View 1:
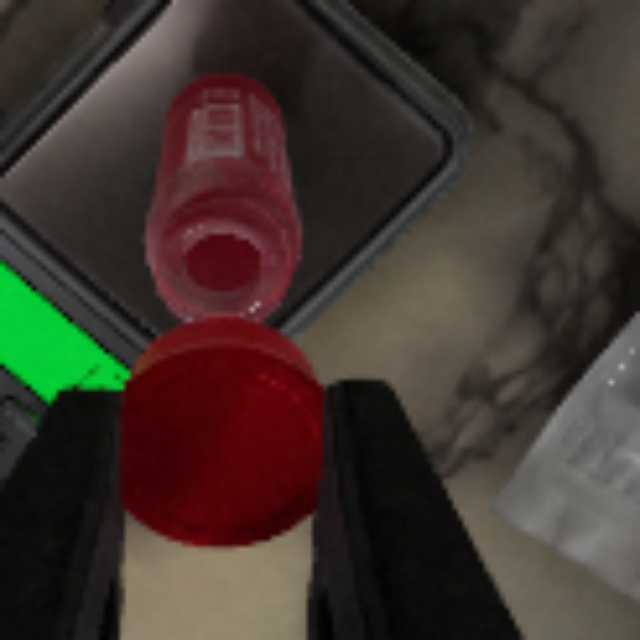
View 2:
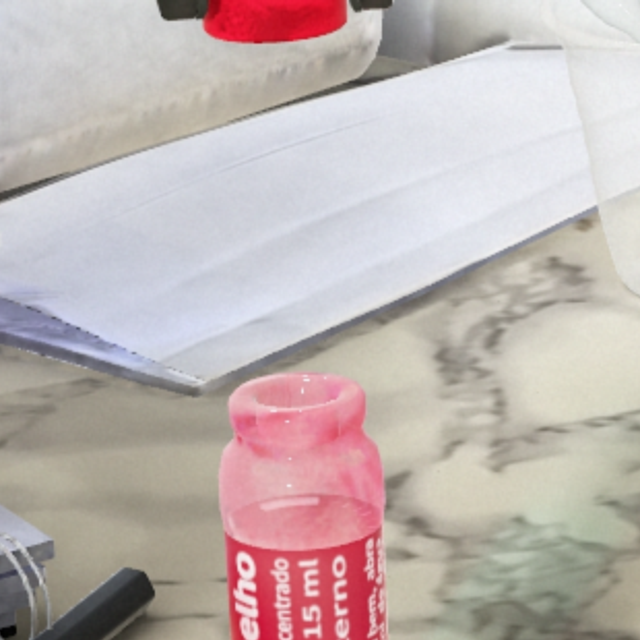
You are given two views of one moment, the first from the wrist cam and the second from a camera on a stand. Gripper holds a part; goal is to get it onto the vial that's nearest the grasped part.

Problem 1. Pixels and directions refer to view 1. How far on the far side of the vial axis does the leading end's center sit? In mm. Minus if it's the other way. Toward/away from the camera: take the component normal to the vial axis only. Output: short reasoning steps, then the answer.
View 1: leading end at (222, 403), vial at (223, 272)
View 2: leading end at (275, 26), vial at (296, 392)
Let g be the gap along the axis, d the offset away from view 1's camera, and s the offset to the right in view 1
s ≈ 0.0 mm
In view 1 it looks 11.1 mm out along the axis: 0.38 g + 0.92 d = 11.1
In view 2 it looks 40.6 mm out along the axis: 0.95 g - 0.32 d + 0.02 s = 40.6
Solving: g = 41.1 mm, d = -4.9 mm
Answer: -4.9
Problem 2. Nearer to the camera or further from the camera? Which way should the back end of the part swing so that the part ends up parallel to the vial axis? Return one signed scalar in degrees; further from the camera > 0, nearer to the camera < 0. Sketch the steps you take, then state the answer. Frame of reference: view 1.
Leading end at (222, 403)
10 mm back along its center line: (221, 460)
If it were straight, that would be at (221, 463)
The difference has a component of 2.8 px nearer to the camera
At about 10.98 px/mm, that's 2.8 / 10.98 = 0.3 mm
Its back end leans asin(0.3 / 10) = 2° that way, so its leading end points further from the camera
Answer: 2
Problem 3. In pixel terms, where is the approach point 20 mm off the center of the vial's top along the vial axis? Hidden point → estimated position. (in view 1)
(222, 347)
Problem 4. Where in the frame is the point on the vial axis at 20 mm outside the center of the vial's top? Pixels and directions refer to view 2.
(287, 222)
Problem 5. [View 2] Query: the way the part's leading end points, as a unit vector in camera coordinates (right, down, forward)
[0.07, 0.94, 0.34]
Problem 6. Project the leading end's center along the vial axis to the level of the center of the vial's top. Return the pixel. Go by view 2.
(294, 378)
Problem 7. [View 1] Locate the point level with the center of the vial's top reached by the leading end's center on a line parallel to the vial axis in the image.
(223, 232)
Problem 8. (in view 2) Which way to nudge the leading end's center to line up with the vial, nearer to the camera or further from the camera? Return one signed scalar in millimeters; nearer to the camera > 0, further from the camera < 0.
5.0
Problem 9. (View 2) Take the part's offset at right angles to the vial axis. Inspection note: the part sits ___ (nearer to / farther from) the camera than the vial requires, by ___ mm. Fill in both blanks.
Farther from, 5.0 mm
